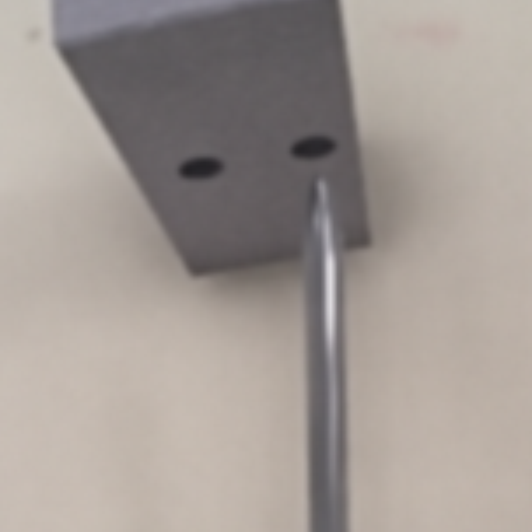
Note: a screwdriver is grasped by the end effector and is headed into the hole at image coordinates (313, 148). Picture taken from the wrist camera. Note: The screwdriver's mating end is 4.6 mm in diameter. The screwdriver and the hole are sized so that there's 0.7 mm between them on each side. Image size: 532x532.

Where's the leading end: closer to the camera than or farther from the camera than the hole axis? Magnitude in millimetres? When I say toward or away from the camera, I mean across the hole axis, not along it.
closer, 9.3 mm
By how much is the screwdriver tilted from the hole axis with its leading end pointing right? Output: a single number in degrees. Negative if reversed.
8
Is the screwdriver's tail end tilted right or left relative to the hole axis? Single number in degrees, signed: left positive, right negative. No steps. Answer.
8
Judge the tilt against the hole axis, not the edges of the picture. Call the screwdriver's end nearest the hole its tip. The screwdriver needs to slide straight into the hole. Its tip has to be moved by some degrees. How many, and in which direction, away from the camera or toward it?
10 degrees, away from the camera.
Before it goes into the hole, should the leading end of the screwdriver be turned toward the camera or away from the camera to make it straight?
away
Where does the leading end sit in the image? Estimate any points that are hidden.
(321, 176)
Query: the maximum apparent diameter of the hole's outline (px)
47 px
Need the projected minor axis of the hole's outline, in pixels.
22 px
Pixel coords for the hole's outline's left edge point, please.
(290, 151)
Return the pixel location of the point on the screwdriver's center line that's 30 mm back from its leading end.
(327, 429)
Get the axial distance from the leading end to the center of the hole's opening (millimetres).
9.3 mm
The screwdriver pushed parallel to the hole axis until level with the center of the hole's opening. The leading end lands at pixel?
(310, 111)
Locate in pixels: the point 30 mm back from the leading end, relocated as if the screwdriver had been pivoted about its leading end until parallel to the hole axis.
(360, 419)
